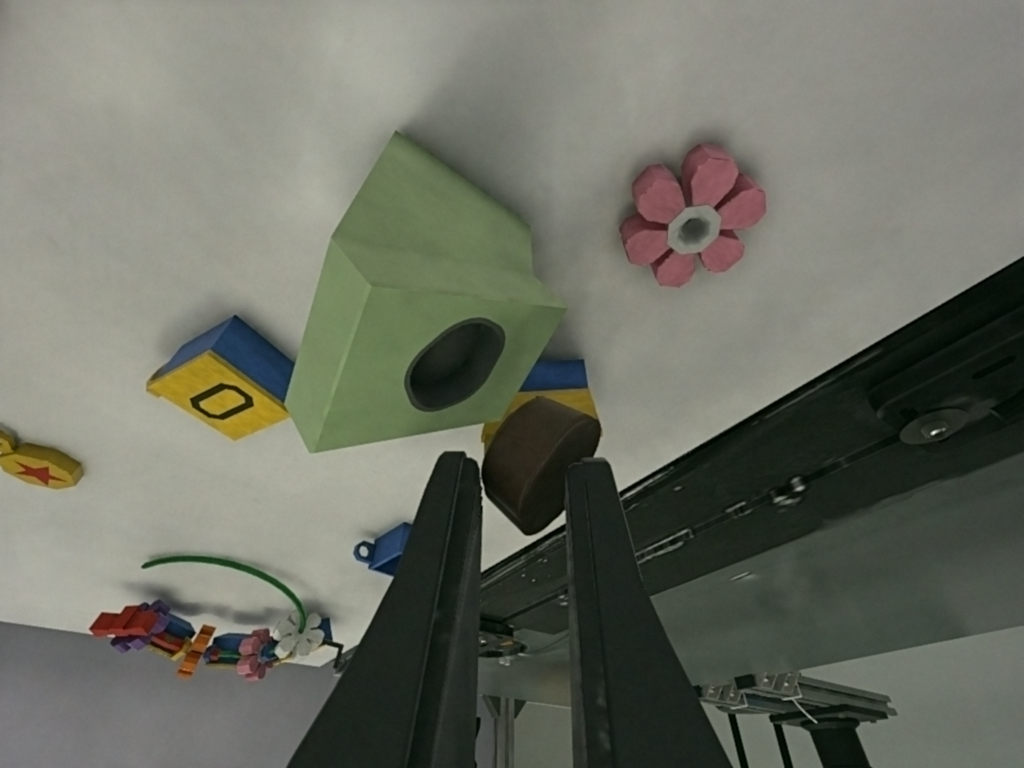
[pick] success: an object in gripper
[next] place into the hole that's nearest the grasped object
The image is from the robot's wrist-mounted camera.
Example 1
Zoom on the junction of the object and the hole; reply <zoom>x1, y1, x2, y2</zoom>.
<zoom>270, 240, 590, 560</zoom>
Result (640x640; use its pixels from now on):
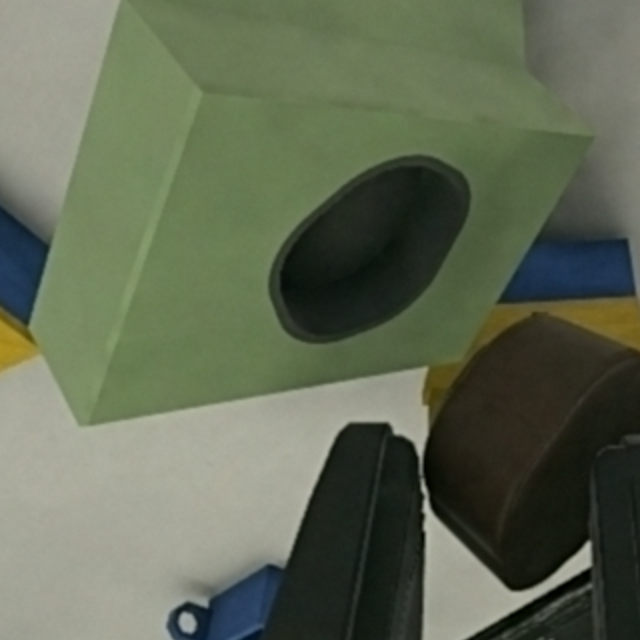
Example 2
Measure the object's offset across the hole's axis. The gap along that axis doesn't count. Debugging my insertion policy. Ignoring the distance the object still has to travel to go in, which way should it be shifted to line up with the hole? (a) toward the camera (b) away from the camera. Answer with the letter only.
b
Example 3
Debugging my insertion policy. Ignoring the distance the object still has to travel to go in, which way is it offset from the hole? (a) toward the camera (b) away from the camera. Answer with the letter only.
a
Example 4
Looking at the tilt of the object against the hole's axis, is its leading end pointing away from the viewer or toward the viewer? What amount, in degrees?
5° away
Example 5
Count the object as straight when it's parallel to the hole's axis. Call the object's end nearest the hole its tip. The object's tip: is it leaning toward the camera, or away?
away
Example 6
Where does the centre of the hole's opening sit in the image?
[374, 255]
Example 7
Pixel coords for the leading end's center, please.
[473, 398]
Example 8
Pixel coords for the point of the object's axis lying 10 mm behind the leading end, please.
[541, 444]
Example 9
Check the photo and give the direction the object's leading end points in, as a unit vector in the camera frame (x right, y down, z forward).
[-0.74, -0.42, 0.52]
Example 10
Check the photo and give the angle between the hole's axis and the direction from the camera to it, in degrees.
55
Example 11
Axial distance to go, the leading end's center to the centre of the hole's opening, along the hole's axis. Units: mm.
27 mm
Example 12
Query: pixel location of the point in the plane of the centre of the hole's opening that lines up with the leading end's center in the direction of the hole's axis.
[351, 251]
